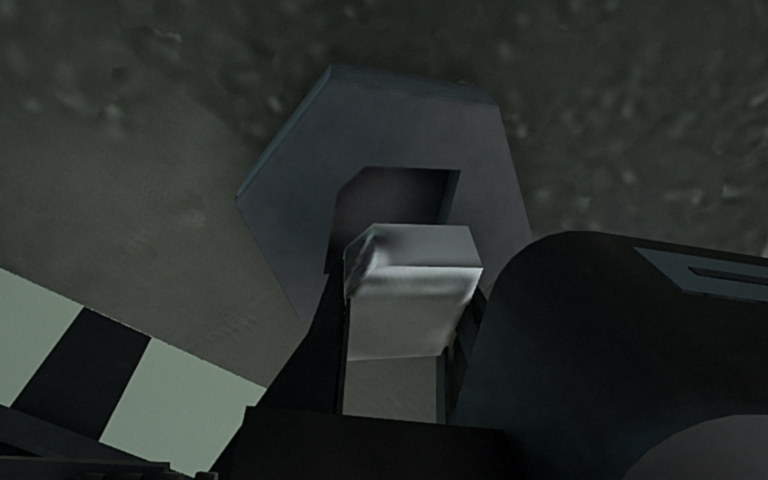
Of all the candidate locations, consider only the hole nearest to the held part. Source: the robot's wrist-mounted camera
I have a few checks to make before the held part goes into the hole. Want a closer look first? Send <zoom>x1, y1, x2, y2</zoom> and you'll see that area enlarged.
<zoom>220, 90, 530, 400</zoom>
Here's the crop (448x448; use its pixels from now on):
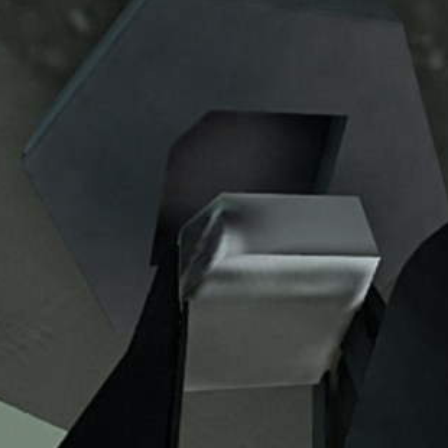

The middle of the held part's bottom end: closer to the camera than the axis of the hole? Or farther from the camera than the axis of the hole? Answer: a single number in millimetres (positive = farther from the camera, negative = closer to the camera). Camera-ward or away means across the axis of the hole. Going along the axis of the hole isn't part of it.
7.0

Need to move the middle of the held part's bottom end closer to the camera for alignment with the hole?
Yes

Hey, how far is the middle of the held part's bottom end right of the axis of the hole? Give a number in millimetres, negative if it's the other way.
0.4

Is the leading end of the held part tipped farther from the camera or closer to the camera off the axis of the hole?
Closer

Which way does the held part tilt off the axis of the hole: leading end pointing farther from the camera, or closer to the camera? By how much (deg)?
3 deg closer

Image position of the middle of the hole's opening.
(244, 194)

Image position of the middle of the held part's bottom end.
(254, 270)

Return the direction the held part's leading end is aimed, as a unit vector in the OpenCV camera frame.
[-0.06, -0.53, 0.84]

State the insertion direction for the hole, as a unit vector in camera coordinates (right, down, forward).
[-0.04, -0.49, 0.87]

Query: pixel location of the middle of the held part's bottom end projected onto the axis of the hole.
(248, 241)

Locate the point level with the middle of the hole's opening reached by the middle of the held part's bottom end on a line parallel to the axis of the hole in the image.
(249, 222)

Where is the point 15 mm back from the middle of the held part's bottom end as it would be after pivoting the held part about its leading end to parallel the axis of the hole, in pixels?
(259, 315)
